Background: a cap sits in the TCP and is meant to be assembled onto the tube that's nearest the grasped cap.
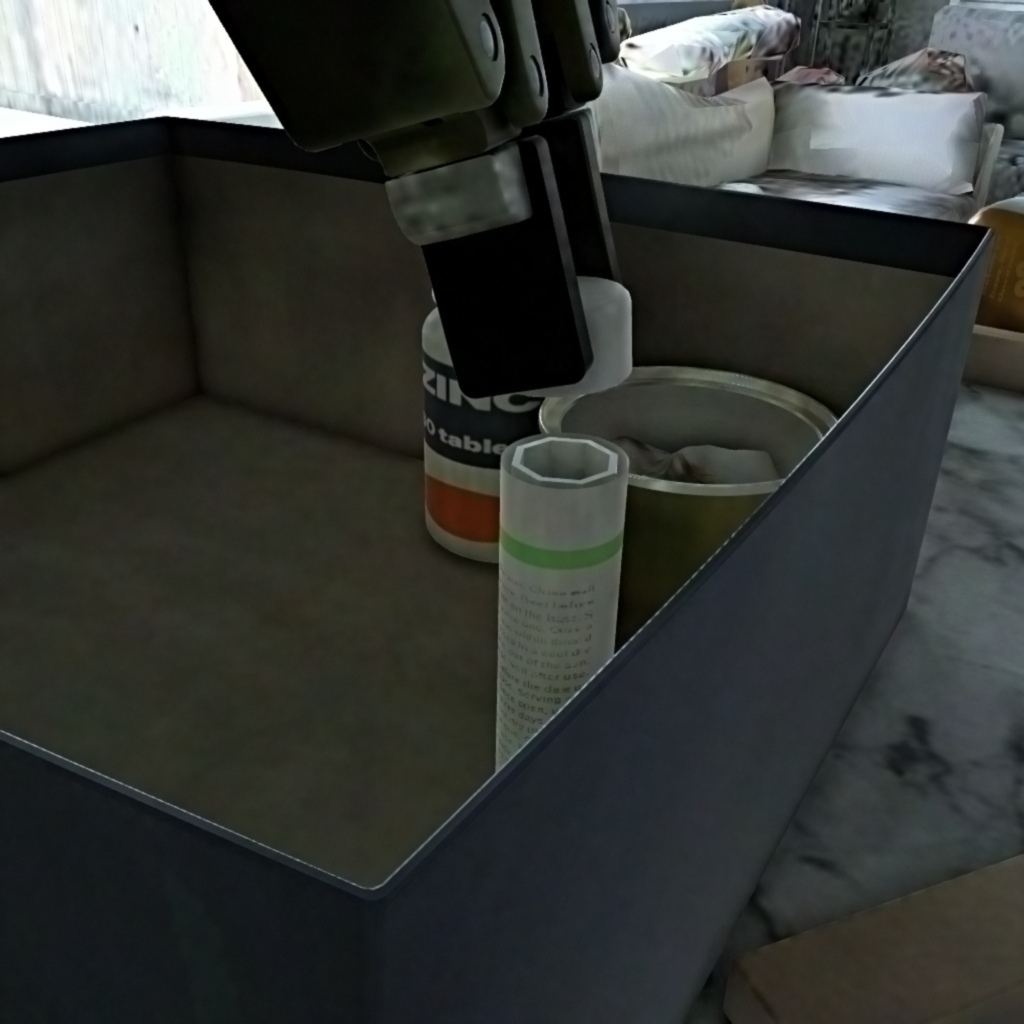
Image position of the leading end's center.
(563, 371)

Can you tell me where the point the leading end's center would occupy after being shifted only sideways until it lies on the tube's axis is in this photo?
(569, 377)

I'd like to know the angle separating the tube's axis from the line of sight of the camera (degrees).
65°

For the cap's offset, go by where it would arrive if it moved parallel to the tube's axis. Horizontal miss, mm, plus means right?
-1.1 mm

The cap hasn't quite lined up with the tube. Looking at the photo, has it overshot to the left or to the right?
It has overshot to the left.

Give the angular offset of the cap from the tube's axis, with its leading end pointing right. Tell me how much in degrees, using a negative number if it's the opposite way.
5

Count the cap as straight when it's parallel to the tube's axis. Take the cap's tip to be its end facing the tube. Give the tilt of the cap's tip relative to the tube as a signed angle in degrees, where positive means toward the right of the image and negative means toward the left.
+5°

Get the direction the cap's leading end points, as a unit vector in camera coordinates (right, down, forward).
[0.06, 0.89, 0.46]

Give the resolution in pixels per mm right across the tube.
5.6

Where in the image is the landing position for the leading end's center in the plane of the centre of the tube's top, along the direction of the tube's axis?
(559, 452)

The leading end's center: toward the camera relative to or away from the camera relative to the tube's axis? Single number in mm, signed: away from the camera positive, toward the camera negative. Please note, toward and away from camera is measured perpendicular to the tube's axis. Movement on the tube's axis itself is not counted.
2.7

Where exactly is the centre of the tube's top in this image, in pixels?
(565, 459)
